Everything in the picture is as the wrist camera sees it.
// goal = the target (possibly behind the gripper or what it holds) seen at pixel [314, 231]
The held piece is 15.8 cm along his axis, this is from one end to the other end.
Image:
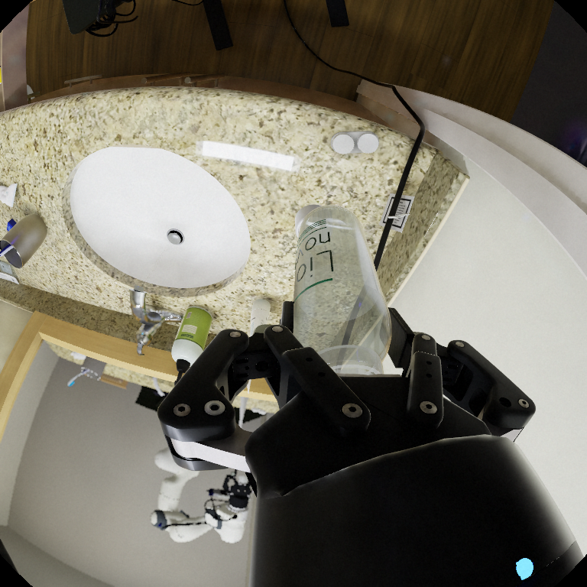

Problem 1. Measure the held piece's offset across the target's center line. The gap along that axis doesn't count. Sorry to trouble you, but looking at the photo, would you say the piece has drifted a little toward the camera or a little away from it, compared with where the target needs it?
toward
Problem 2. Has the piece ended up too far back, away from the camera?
No
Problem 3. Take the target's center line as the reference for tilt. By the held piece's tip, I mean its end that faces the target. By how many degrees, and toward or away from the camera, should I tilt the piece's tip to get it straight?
2 degrees, toward the camera.
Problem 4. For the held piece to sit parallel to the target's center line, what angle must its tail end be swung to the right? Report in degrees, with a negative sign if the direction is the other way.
-1
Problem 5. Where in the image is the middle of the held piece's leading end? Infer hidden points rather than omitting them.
(330, 231)
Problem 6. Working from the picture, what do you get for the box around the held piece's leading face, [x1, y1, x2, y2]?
[299, 204, 360, 256]
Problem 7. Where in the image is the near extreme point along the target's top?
(312, 216)
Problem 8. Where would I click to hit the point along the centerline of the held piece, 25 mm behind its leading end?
(332, 247)
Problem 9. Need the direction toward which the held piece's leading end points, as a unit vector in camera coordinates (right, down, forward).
[0.04, -0.71, 0.71]
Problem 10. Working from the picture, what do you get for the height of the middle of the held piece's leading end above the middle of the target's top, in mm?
5.8
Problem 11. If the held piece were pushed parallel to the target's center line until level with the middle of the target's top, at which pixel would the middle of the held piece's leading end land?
(330, 228)
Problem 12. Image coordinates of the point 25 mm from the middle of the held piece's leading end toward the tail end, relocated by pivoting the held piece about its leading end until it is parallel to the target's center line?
(332, 248)
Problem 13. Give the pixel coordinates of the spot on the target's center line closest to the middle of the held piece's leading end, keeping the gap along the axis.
(314, 235)
